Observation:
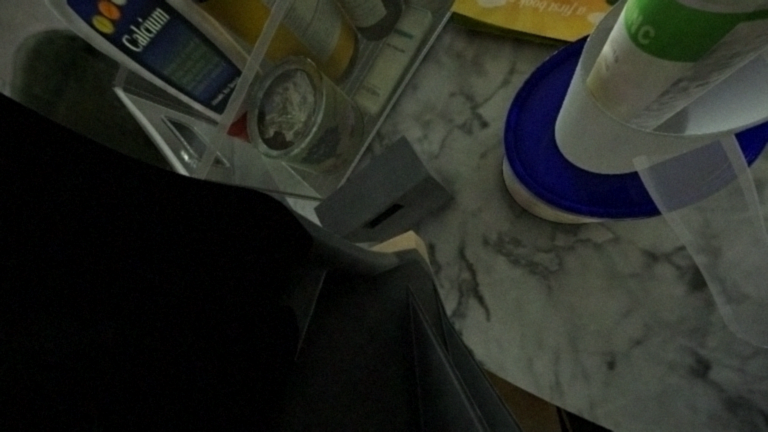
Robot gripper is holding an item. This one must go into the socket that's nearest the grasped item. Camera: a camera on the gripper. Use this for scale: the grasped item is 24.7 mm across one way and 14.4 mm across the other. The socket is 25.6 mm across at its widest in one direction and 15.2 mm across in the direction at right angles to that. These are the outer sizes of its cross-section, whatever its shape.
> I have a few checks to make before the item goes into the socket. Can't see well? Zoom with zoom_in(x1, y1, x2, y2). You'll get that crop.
zoom_in(320, 150, 440, 270)
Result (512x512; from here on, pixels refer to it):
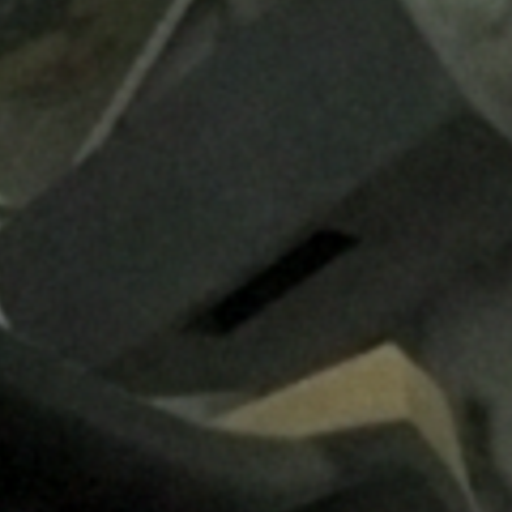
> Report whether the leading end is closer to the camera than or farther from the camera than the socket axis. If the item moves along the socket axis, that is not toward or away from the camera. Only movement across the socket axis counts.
closer
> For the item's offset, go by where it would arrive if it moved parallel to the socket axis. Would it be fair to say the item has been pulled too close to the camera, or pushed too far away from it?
pulled
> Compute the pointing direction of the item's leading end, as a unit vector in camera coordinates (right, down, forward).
[-0.13, -0.79, 0.60]
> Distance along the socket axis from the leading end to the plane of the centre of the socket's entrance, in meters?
0.0204 m
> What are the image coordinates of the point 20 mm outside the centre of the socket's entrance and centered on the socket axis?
[342, 412]
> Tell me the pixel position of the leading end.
[324, 406]
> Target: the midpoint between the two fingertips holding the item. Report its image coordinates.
[307, 501]
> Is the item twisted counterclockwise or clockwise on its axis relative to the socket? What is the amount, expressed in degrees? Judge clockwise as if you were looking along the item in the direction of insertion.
clockwise, 3 degrees
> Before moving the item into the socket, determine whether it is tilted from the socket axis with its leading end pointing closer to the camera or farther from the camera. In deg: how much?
farther, 23 degrees
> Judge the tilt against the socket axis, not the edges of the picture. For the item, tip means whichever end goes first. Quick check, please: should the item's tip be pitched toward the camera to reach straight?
Yes
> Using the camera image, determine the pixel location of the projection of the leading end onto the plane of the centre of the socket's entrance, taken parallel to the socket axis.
[242, 261]
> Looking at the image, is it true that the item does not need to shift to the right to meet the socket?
No
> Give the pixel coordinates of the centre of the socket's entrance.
[270, 285]
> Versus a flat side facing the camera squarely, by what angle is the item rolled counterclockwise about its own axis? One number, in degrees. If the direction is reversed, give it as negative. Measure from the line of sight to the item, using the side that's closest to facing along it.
24
